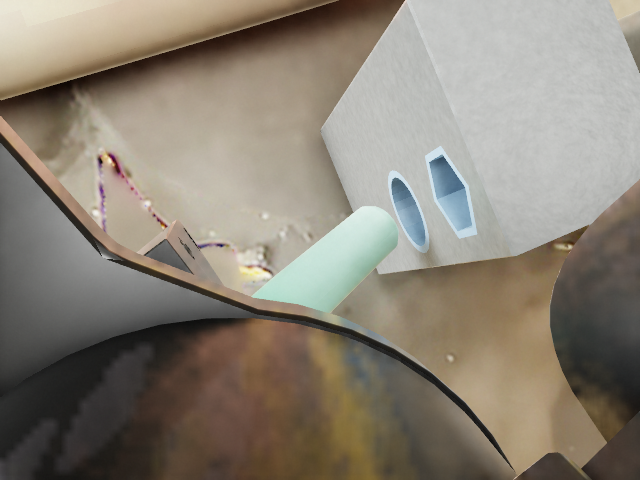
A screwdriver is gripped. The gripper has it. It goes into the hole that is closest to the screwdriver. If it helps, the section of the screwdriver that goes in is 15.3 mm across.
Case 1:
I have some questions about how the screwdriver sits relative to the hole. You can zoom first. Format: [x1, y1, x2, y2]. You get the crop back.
[250, 110, 530, 390]
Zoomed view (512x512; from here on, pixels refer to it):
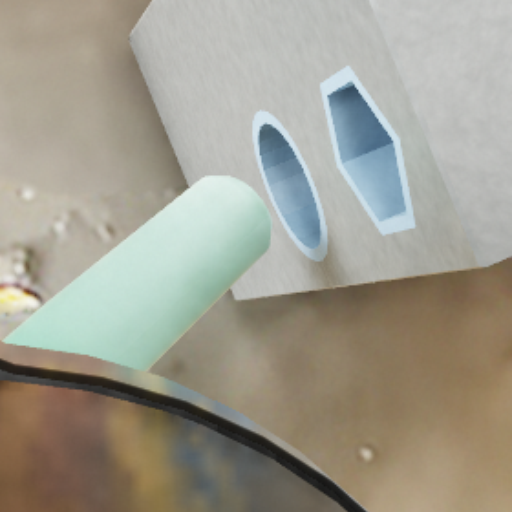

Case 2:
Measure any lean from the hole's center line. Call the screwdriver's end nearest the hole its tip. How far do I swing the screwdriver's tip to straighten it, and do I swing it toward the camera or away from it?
15°, toward the camera

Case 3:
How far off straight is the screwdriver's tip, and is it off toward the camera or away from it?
15°, away from the camera

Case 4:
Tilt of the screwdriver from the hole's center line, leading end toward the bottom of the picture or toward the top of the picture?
up

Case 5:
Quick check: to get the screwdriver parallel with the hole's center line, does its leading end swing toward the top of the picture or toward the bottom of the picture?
down

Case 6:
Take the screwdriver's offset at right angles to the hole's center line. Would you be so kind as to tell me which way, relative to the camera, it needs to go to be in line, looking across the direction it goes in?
Away from the camera

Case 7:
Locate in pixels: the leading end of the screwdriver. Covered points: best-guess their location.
(249, 201)

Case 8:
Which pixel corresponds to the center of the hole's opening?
(288, 186)

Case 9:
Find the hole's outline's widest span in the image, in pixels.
135

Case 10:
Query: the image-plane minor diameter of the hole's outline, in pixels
39

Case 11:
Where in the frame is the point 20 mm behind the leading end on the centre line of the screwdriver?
(152, 286)

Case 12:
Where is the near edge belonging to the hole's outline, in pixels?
(307, 178)

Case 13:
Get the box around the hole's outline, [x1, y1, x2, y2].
[258, 123, 321, 249]

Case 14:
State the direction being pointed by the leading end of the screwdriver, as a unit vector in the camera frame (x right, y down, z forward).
[0.70, -0.59, 0.40]

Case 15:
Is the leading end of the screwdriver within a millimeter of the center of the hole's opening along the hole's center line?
no

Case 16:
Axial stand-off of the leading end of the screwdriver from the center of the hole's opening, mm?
8.0 mm

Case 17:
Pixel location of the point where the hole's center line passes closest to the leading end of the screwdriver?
(240, 206)

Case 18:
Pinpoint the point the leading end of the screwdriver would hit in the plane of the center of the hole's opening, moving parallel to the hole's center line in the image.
(298, 181)
